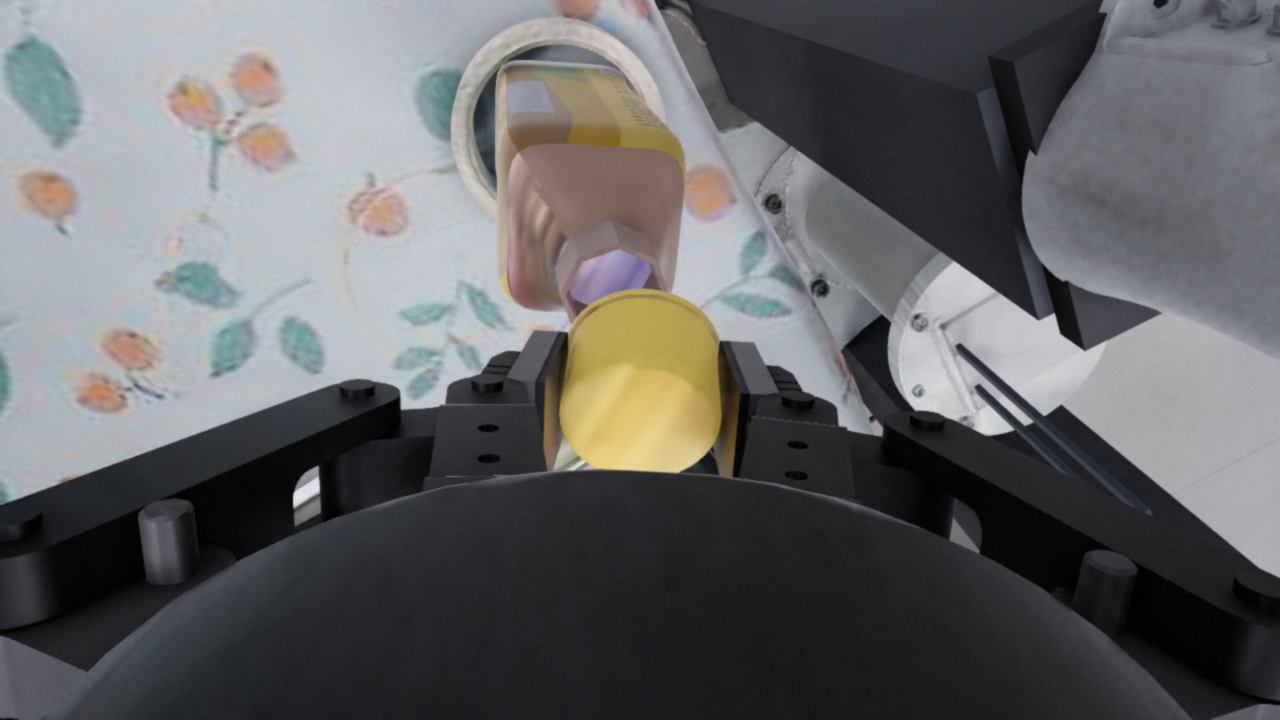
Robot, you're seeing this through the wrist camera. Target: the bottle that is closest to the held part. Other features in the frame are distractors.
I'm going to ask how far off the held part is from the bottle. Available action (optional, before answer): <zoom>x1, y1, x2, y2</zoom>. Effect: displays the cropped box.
<zoom>500, 190, 810, 500</zoom>
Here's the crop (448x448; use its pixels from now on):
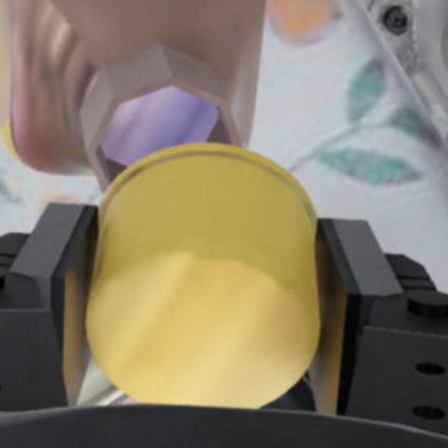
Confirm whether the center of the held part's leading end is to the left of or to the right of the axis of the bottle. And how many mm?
Right, 1.7 mm
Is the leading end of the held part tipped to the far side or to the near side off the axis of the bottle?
Near side
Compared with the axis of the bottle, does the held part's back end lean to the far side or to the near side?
Far side
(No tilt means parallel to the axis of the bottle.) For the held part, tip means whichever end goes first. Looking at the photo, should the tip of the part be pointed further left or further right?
It should be pointed further left.
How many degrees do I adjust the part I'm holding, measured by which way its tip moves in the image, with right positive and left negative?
-13°
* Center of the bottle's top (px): (166, 154)
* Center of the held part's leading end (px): (206, 237)
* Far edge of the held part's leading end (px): (237, 321)
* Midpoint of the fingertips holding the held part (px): (203, 292)
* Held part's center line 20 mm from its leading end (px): (202, 328)
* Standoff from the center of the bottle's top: 32.3 mm
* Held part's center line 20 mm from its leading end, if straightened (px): (230, 305)
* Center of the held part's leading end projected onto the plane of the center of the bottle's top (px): (177, 153)
